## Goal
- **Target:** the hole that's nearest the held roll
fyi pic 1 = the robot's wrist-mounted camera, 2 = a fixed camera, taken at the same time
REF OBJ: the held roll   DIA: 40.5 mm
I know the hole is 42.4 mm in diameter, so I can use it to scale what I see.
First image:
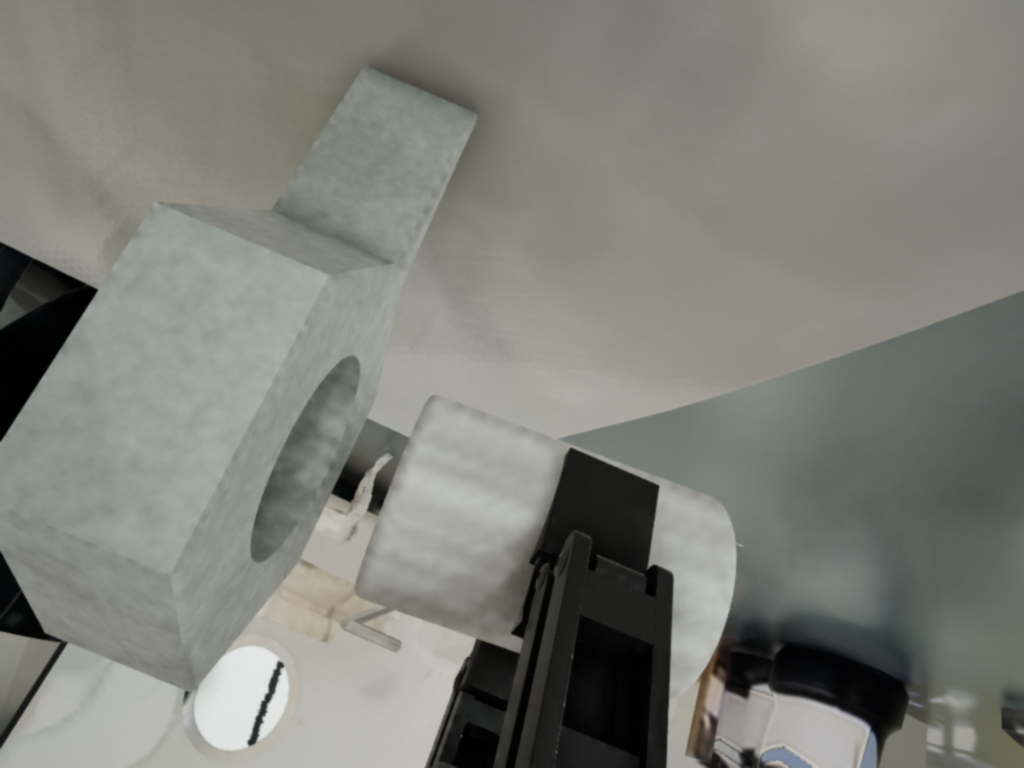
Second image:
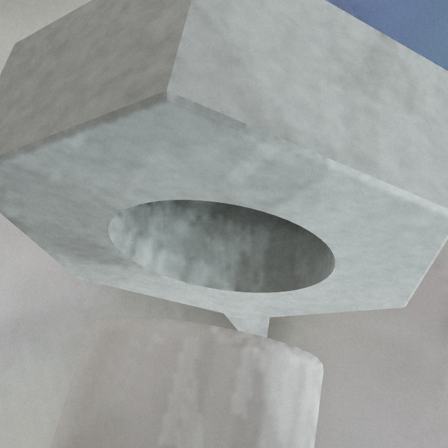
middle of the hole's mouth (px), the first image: (310, 456)
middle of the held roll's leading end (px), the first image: (392, 490)
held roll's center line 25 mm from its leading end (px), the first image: (513, 533)
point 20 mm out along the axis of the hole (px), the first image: (406, 496)
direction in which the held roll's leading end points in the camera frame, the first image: [-0.93, -0.35, -0.07]
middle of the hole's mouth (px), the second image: (224, 255)
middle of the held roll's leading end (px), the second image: (210, 344)
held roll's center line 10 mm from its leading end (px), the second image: (197, 404)
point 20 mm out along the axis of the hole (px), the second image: (205, 361)
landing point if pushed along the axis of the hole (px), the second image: (226, 255)
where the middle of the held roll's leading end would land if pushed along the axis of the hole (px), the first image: (310, 456)
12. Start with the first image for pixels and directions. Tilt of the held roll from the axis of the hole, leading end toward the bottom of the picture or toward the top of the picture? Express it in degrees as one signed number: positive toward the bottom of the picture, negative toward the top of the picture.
3
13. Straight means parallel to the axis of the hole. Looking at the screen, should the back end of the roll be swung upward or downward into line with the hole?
downward
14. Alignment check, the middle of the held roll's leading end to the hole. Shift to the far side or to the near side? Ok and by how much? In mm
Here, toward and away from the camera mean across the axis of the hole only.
0.4 mm to the far side
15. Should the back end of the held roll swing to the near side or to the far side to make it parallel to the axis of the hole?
near side
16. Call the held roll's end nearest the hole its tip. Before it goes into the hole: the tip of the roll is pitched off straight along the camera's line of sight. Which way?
Toward the lens
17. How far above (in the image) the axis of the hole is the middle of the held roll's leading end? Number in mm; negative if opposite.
0.1
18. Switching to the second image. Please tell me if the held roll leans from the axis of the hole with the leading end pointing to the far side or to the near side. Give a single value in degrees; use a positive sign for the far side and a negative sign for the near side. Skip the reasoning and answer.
-3
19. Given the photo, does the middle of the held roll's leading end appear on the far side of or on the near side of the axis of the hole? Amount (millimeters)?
0.0 mm
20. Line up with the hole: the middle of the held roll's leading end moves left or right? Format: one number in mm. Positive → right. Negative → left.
-0.4
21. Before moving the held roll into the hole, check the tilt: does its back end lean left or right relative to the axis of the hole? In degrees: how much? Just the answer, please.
2° left
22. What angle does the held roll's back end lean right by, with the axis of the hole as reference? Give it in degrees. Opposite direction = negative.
-2
